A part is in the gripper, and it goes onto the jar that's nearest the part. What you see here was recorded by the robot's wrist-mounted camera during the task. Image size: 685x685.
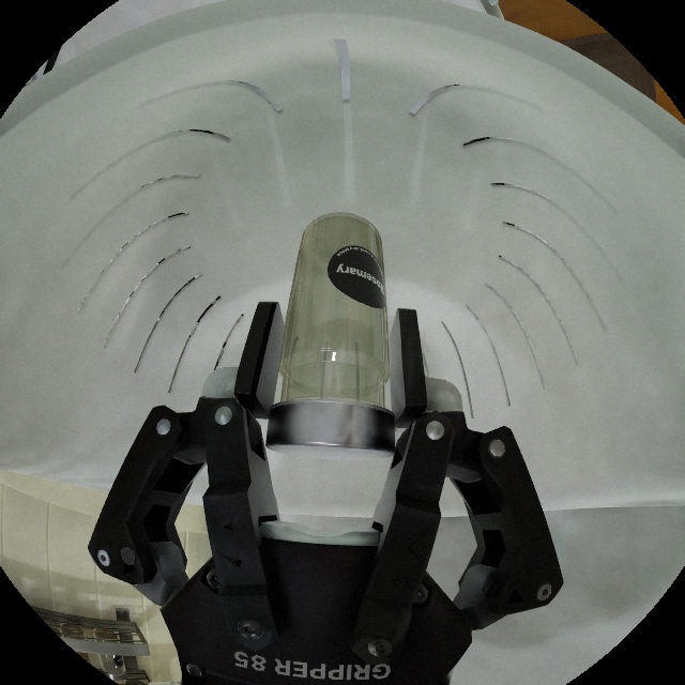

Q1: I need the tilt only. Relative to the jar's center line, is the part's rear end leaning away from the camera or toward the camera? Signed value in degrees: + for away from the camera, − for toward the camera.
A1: +1
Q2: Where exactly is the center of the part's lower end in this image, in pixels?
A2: (332, 416)
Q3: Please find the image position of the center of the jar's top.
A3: (332, 411)
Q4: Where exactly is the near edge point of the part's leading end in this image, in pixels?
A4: (333, 398)
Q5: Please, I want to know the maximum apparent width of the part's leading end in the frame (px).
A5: 127 px
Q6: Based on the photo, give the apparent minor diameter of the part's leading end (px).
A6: 30 px
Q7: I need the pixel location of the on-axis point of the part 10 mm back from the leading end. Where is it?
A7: (330, 444)
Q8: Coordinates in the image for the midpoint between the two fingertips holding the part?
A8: (337, 316)
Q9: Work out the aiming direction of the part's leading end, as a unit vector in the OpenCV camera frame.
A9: [0.04, -0.88, 0.48]
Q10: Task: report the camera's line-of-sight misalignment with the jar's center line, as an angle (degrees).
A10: 75 degrees
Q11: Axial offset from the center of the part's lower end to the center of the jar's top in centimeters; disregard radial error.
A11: 0.23 cm
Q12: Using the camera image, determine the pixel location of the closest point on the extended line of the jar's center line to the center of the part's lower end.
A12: (332, 417)
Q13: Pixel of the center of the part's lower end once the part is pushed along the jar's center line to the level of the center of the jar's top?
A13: (332, 410)
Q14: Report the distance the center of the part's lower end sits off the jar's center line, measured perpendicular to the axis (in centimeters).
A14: 0.21 cm
